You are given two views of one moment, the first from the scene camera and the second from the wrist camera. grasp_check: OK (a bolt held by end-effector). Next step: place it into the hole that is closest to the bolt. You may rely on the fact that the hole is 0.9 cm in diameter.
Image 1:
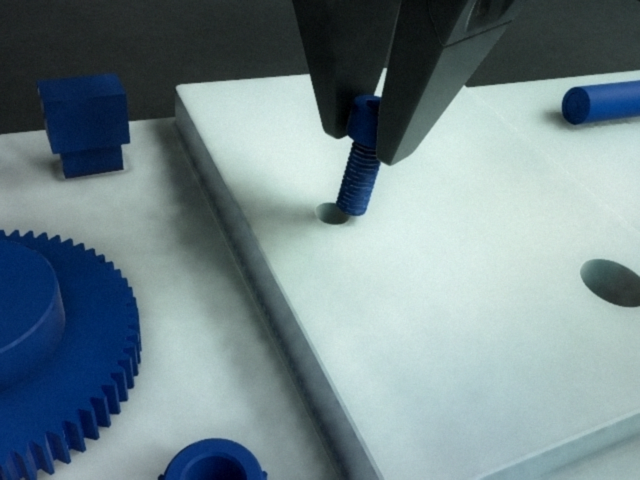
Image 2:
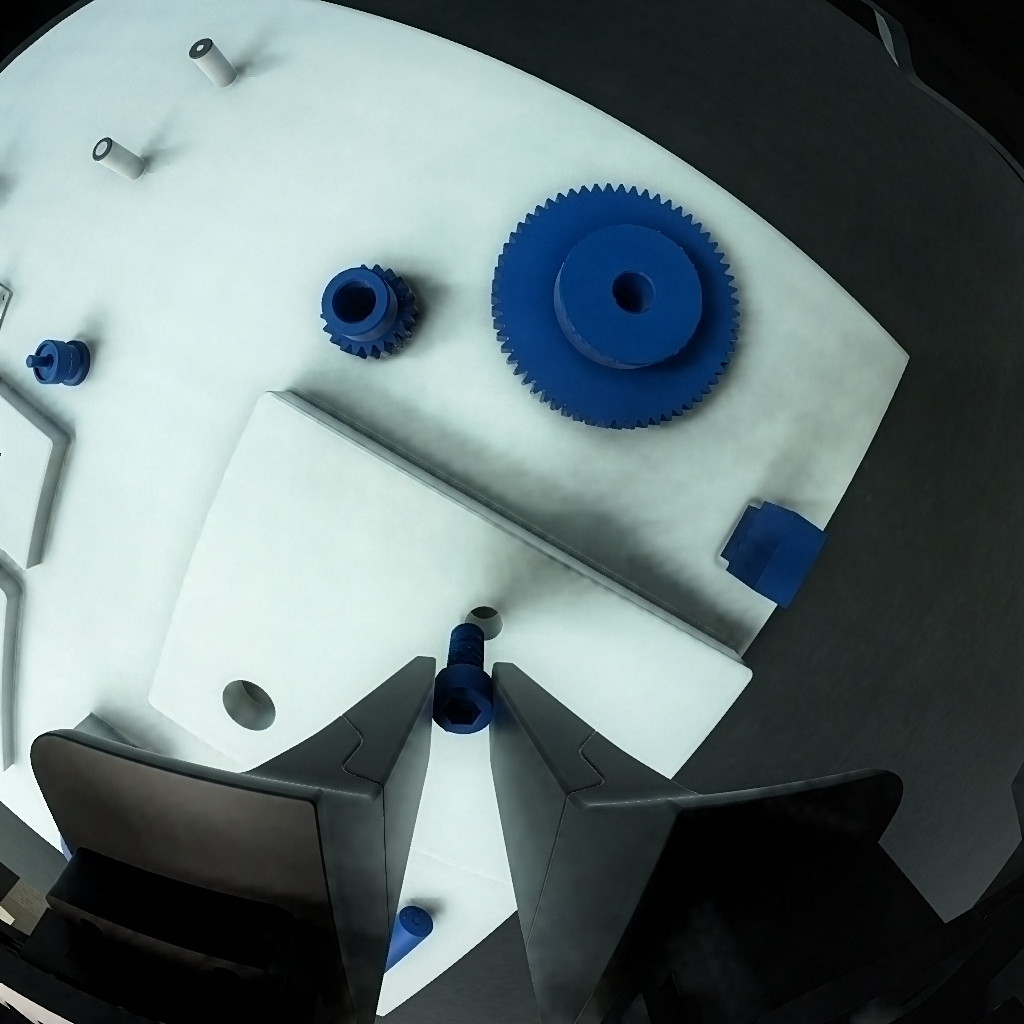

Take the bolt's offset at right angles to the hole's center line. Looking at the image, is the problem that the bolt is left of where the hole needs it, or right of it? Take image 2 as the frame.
It's left of it.
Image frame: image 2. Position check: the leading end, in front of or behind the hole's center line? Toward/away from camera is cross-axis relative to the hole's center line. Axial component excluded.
behind
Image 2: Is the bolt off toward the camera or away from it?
away
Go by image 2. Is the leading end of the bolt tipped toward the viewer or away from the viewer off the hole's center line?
toward
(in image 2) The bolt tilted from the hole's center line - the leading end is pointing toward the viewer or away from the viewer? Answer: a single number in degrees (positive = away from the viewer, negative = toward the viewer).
-8
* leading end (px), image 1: (350, 207)
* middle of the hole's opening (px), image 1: (332, 213)
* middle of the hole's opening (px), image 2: (484, 623)
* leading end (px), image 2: (467, 635)
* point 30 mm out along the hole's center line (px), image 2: (482, 684)
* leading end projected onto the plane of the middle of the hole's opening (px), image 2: (468, 630)
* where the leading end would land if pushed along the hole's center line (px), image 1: (348, 216)
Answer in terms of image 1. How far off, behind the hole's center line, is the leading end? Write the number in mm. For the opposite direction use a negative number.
-0.1
